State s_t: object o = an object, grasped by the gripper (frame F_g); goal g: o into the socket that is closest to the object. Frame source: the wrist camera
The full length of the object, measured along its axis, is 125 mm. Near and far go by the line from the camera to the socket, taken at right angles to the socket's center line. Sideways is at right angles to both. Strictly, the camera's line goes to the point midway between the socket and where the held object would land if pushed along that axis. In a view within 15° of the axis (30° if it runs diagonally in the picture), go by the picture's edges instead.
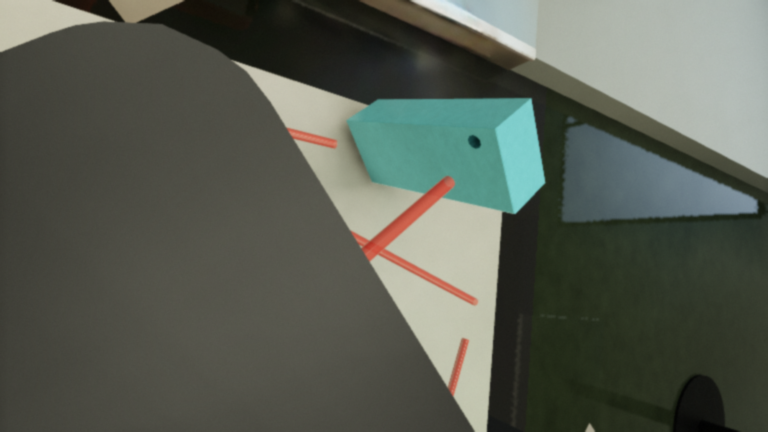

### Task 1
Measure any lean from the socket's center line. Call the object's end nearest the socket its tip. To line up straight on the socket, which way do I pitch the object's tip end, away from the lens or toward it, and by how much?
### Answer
Toward the lens, 5.5°
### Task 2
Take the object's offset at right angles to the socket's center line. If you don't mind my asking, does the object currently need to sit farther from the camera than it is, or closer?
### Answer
farther
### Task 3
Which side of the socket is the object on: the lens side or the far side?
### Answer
the lens side
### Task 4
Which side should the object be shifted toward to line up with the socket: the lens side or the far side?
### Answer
the far side
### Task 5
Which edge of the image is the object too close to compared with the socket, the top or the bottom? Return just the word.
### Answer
bottom
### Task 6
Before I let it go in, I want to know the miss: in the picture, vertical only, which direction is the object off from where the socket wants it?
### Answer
Down
